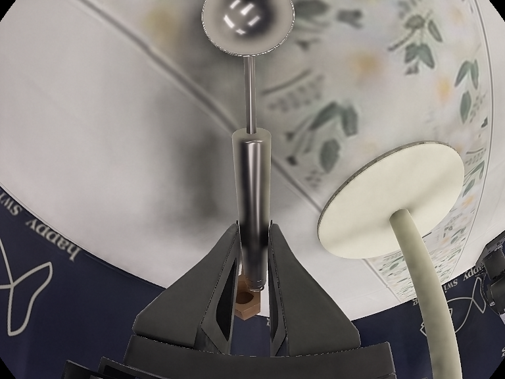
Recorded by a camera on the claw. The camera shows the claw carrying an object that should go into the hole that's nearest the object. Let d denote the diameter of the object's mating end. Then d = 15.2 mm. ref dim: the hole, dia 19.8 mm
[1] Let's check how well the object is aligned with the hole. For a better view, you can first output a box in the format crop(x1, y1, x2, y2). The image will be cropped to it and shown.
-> crop(200, 220, 300, 320)
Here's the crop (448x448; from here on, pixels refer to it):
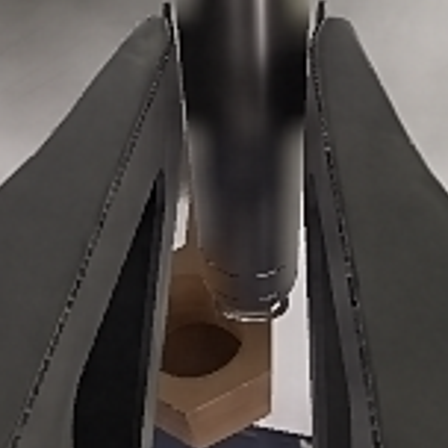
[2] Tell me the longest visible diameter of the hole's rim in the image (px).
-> 114 px
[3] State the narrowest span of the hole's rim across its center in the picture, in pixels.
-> 104 px
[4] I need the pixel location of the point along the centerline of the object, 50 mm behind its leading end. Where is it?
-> (246, 147)
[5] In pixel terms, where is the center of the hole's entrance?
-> (189, 324)
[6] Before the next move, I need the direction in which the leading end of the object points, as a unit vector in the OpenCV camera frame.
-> [0.03, 0.82, 0.57]
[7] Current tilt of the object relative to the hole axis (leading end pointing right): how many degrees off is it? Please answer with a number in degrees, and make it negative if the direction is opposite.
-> -2
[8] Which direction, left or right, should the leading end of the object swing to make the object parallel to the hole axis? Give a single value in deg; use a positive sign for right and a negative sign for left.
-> +2
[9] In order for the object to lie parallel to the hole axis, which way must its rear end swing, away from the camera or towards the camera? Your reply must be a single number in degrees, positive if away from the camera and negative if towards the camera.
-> -10
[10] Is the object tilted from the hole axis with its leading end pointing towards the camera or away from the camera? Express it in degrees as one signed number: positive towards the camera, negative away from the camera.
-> +10
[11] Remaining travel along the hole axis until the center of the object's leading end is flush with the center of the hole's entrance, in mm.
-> 0.3 mm
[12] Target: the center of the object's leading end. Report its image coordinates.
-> (251, 319)
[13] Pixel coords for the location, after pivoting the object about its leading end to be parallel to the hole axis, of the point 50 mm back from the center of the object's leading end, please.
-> (245, 202)
